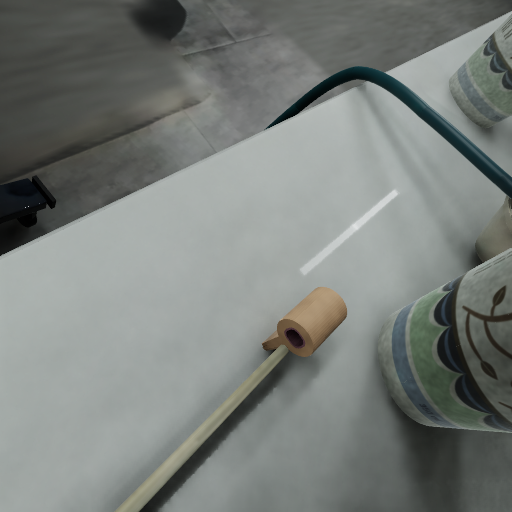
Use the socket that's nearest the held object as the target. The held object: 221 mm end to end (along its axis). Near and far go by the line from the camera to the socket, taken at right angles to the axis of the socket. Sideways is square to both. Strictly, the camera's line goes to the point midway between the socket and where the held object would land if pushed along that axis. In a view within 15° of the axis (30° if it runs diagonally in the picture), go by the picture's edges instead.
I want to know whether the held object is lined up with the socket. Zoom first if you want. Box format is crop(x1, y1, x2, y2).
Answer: crop(230, 310, 330, 410)
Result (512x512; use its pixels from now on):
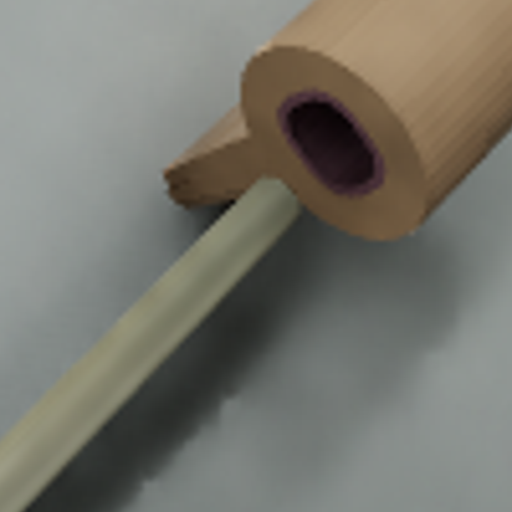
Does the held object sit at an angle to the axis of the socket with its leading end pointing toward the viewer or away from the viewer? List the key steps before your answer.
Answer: If it were straight, the held object would be seen about 57° from end-on
It's seen about 61° from end-on
Its back end leans 61 - 57 = 4° away from the viewer, so its leading end points toward the viewer
So: Toward
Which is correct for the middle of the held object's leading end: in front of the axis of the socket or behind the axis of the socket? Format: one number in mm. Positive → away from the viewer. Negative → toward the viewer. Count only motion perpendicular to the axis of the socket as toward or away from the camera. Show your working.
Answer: Leading end at [284, 193], socket at [330, 143]
Gap along the axis ≈ 1.3 mm
Pushed straight in, it lands at [294, 183]
Its miss has a component of 53.5 px away from the viewer
Scale that way ≈ 7.58 px/mm
Offset = 53.5 / 7.58 = 7.1 mm
So: 7.1
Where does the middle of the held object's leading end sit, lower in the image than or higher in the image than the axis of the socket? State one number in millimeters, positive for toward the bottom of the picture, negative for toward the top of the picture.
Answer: 0.2
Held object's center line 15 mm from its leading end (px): [156, 325]
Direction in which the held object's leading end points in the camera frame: [0.65, -0.51, 0.57]
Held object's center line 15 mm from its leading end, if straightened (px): [157, 316]
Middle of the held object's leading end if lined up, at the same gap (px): [320, 153]
